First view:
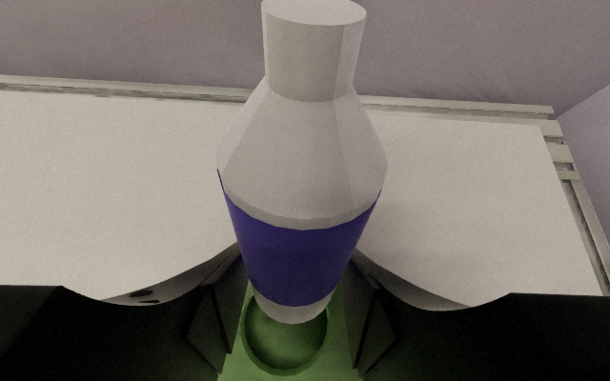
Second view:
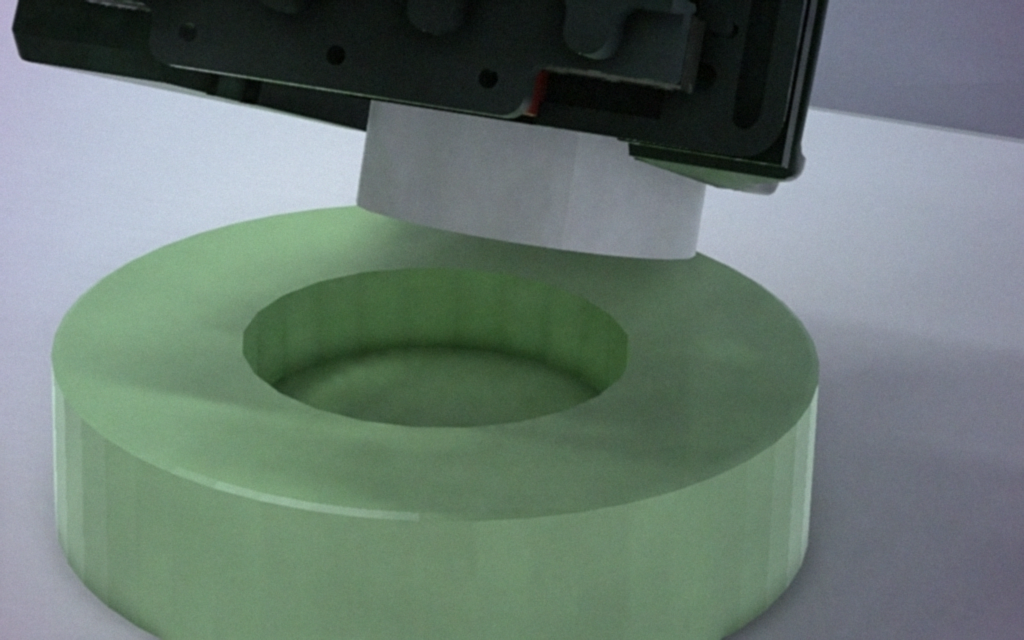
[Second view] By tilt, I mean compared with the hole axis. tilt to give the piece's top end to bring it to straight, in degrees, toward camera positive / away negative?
+17°

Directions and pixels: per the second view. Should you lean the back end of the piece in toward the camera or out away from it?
toward

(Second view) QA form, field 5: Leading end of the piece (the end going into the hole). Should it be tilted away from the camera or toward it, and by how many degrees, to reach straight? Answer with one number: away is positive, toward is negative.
17°

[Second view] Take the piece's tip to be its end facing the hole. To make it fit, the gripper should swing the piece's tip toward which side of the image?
Right

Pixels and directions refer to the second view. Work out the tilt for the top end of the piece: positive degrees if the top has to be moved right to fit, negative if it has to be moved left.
-7°

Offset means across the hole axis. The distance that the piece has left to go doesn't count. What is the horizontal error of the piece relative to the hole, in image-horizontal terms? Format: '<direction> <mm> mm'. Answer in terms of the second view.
right 12.2 mm

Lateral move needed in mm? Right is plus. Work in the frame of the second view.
-12.2 mm

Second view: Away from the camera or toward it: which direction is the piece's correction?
Toward the camera.

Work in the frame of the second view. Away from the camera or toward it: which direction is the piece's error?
Away from the camera.
